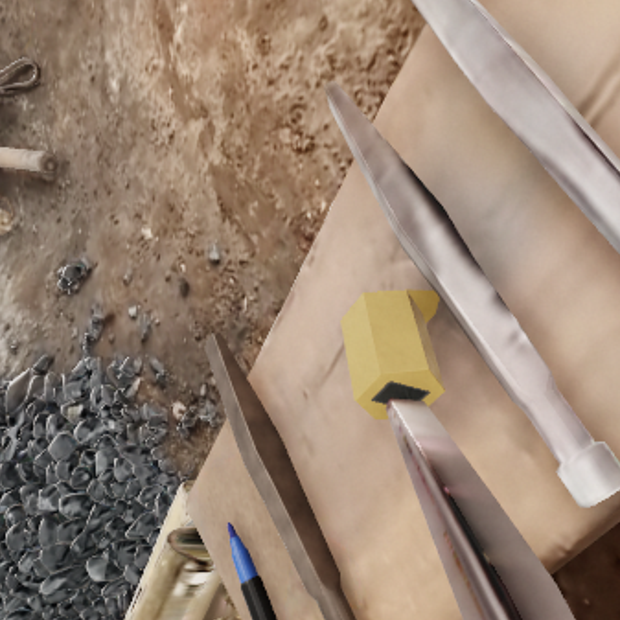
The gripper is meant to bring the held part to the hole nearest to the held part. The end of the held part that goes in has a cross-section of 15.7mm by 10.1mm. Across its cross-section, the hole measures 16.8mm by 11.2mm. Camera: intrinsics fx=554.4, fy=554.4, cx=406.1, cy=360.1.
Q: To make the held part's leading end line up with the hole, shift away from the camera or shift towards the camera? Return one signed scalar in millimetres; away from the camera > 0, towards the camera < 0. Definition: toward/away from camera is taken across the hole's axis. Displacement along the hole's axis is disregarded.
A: 1.8
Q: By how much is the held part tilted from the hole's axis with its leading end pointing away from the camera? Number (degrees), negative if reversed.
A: 15
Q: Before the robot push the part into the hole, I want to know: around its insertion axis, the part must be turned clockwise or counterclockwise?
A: Clockwise
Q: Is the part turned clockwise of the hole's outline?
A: No.
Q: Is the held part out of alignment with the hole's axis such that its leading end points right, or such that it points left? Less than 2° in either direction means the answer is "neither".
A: Left
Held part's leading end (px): [404, 403]
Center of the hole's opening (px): [400, 396]
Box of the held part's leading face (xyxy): [383, 396, 425, 411]
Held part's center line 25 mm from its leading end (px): [428, 449]
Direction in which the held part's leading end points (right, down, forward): [-0.32, -0.55, 0.77]
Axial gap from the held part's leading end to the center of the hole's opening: 4.9 mm
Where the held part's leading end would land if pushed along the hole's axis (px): [401, 393]
